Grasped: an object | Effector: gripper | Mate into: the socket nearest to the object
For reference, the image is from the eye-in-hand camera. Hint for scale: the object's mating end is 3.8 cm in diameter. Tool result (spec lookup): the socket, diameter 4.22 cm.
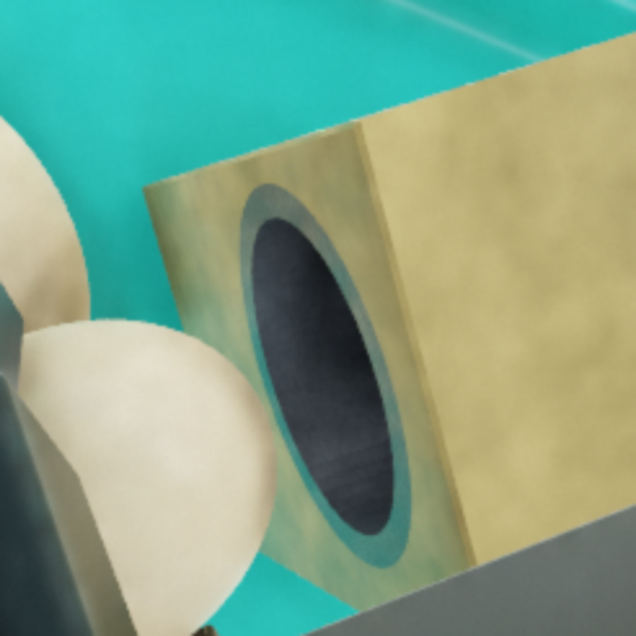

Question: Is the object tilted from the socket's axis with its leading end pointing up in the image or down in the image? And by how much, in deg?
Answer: up, 12 degrees

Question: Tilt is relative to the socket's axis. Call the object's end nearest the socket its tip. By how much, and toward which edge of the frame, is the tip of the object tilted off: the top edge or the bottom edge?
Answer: 12° toward the top edge

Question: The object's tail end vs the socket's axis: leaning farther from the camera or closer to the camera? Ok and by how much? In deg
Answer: farther, 3 degrees

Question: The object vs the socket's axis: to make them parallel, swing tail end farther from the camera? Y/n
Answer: no

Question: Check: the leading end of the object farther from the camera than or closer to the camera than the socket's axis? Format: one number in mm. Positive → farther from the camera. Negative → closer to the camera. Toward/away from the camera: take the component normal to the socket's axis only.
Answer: -8.7

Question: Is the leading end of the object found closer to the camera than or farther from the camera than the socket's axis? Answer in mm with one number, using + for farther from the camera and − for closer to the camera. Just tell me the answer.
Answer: -8.7
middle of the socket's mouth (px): x=317, y=378
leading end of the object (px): x=254, y=395
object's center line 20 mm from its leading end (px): x=112, y=480
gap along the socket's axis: 10.8 mm
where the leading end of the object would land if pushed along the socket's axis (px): x=336, y=367
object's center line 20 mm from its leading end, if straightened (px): x=98, y=447
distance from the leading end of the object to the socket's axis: 8.7 mm
